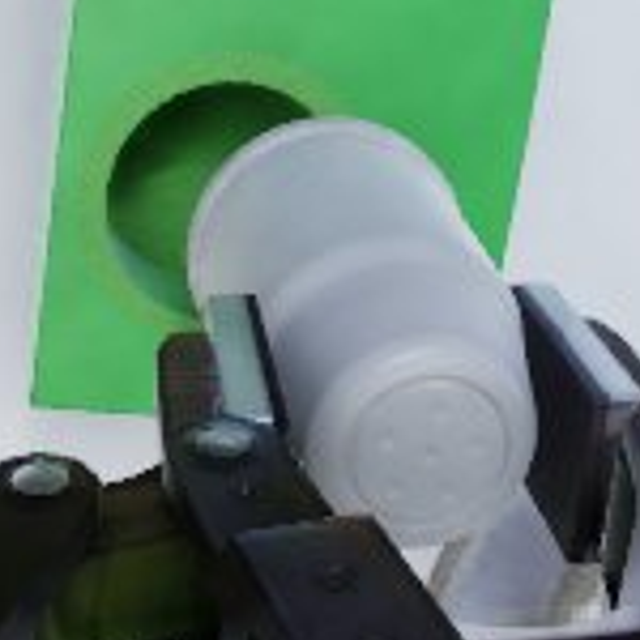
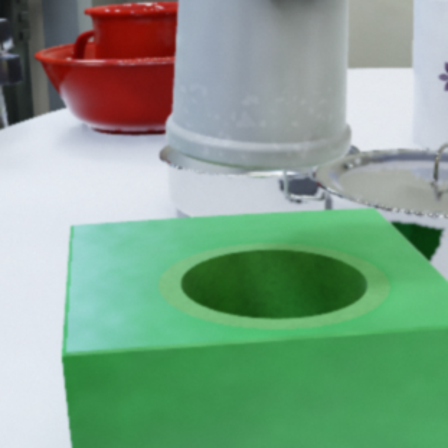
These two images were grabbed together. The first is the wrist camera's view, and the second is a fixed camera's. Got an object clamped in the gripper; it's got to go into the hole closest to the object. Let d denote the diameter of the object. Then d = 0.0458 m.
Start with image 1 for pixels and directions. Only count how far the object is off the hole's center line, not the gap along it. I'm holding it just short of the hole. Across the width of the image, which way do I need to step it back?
To the left.
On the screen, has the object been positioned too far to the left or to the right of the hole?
It has been positioned too far to the right.
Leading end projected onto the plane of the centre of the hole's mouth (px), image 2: (259, 267)
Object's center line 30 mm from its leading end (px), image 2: (262, 23)
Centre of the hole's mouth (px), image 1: (228, 204)
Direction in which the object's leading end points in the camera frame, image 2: [0.00, 0.86, 0.51]
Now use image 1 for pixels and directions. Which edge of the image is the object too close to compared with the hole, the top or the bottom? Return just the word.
top
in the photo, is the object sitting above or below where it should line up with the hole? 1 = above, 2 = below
1
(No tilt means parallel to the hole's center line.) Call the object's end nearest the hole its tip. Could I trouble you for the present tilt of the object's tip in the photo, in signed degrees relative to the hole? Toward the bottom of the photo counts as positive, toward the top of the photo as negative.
-2°
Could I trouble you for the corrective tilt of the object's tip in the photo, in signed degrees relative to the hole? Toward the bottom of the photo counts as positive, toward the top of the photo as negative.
+2°
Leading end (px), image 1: (324, 250)
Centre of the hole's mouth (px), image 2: (274, 280)
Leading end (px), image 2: (258, 142)
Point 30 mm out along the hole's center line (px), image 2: (274, 164)
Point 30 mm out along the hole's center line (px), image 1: (261, 251)
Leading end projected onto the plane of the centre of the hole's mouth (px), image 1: (280, 198)
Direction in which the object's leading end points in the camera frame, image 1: [0.01, -0.33, 0.95]
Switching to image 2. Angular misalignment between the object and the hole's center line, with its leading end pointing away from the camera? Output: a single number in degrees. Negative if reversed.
4
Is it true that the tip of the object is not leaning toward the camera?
Yes
